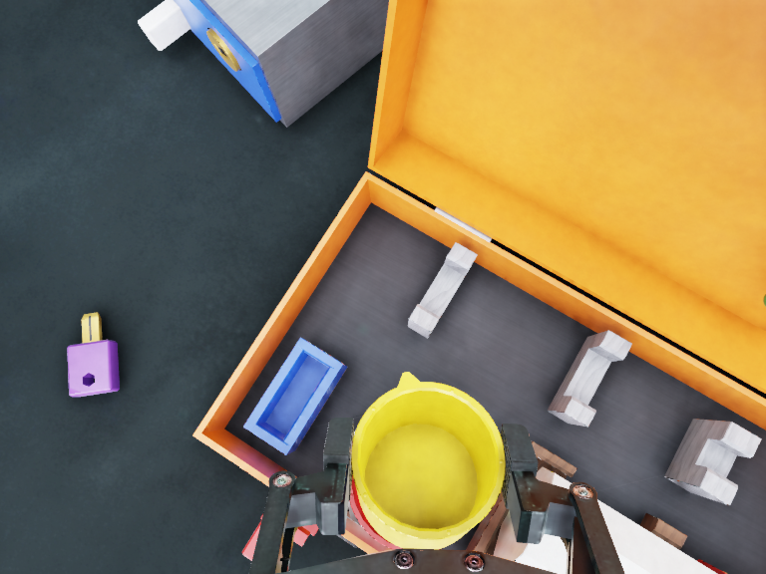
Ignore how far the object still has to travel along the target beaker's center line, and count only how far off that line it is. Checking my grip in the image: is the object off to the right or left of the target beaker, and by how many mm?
Right, 1.6 mm
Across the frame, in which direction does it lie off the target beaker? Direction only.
right
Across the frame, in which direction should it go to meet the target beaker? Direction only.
left
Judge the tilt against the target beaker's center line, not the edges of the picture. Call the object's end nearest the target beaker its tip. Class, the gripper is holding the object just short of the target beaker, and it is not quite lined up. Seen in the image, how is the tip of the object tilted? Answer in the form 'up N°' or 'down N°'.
down 19°
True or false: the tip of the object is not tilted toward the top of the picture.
True
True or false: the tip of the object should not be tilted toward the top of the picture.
False
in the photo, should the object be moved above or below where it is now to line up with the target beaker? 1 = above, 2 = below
2
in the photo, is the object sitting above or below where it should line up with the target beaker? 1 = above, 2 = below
1
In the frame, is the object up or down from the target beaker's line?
It's up from the line in the frame.
